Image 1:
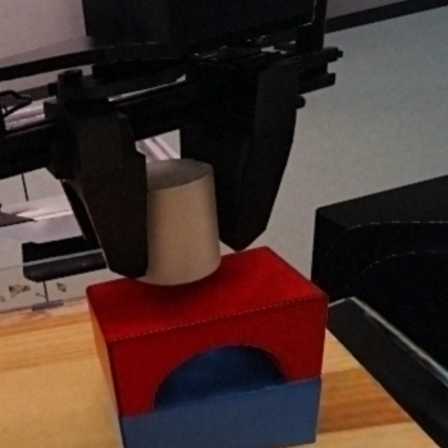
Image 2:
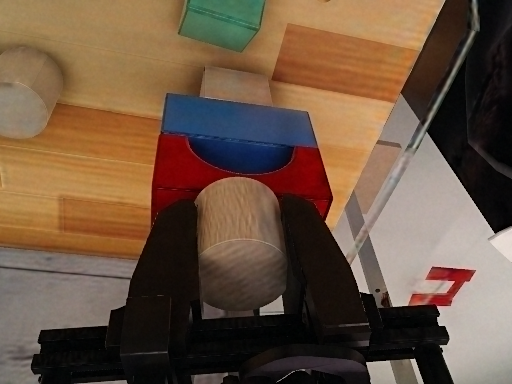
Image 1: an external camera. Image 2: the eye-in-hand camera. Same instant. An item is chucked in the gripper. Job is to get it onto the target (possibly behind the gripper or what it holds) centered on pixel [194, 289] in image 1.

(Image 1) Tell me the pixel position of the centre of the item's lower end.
(171, 262)
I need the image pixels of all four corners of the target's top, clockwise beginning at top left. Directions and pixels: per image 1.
(84, 284), (267, 243), (331, 294), (106, 343)
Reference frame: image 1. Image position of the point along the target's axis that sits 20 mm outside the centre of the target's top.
(190, 230)
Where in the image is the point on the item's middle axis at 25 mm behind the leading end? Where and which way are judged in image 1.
(161, 187)
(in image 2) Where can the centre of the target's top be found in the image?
(239, 224)
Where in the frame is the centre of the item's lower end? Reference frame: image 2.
(236, 211)
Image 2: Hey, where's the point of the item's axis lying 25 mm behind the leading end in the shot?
(240, 266)
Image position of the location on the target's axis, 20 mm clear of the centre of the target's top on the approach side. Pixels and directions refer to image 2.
(242, 269)
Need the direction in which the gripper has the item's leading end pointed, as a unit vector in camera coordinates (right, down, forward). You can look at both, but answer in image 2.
[-0.08, -0.59, 0.81]
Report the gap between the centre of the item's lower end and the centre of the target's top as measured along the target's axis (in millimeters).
4 mm
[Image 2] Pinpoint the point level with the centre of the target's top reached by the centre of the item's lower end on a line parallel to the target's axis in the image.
(235, 203)
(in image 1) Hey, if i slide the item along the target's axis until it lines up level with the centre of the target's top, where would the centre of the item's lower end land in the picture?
(172, 273)
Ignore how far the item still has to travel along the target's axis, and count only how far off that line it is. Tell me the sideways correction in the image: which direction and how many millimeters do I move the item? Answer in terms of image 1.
Right, 6 mm
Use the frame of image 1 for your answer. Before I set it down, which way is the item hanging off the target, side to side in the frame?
Left
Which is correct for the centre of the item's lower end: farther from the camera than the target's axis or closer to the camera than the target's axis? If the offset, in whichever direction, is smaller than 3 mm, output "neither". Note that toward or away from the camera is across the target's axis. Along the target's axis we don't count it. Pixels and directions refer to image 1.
Farther
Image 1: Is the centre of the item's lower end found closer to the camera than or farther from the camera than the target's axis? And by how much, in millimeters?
Farther, 8 mm
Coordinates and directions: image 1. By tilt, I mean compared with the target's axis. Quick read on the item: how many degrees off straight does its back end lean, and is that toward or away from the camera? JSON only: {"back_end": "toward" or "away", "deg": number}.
{"back_end": "away", "deg": 5}
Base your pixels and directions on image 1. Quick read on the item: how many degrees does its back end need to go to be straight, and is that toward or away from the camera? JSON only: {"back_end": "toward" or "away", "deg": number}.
{"back_end": "toward", "deg": 5}
